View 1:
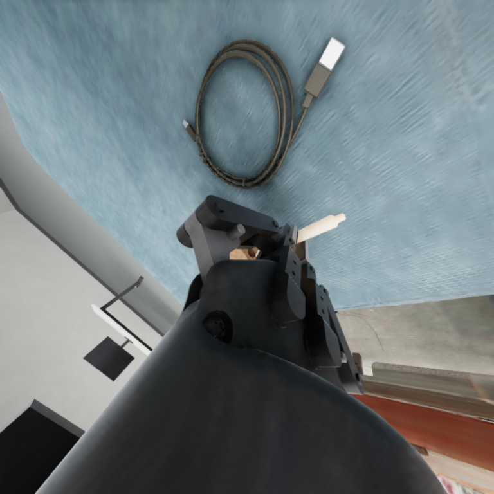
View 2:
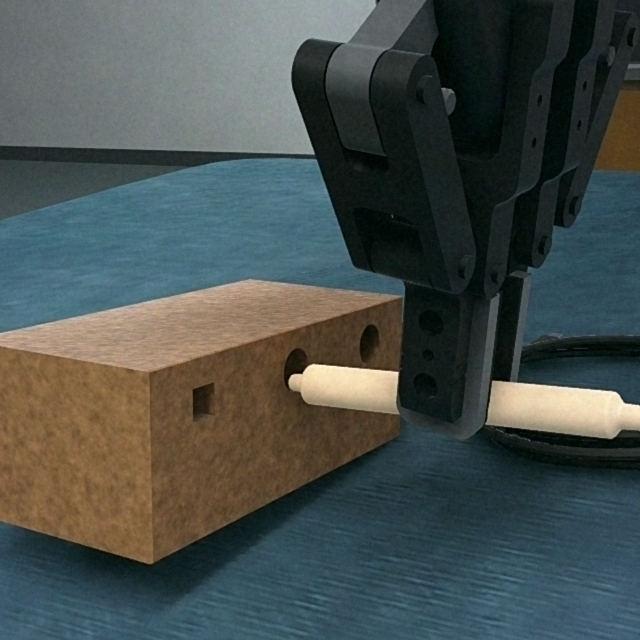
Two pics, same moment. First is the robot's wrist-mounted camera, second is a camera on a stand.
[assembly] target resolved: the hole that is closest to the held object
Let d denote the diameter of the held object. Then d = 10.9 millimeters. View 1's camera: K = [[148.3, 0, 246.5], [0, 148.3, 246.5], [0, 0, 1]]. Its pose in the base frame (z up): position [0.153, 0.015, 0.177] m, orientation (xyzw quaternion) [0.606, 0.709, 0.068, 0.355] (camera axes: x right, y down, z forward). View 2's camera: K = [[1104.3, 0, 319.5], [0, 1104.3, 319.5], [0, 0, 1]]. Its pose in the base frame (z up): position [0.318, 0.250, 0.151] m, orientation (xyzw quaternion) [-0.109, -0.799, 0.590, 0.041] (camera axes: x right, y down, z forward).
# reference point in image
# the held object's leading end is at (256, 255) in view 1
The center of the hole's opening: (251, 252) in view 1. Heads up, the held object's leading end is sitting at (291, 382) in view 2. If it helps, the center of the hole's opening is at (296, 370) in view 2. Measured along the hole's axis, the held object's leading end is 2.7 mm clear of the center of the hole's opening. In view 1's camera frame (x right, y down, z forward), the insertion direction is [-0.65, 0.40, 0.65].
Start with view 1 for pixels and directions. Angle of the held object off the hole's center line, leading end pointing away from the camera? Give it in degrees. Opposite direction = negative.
3
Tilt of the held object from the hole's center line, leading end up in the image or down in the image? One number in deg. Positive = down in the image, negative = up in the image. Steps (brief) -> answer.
Leading end at (256, 255)
50 mm back along its center line: (290, 240)
If it were straight, that would be at (291, 237)
The difference has a component of 1.9 px down in the image
At about 1.0 px/mm, that's 1.9 / 1.0 = 1.9 mm
Its rear end leans asin(1.9 / 50) = 2° that way, so its leading end points up in the image
=> -2
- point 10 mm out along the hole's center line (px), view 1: (257, 249)
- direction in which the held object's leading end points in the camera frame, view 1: [-0.63, 0.35, 0.69]
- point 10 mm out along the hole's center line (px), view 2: (326, 374)
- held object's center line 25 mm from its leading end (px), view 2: (368, 390)
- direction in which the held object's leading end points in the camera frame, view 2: [-0.83, -0.05, 0.55]
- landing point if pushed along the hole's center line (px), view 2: (283, 380)
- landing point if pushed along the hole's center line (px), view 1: (255, 256)
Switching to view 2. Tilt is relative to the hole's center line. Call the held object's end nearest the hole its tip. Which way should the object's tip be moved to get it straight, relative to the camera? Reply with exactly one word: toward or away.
toward
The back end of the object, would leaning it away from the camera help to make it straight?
Yes
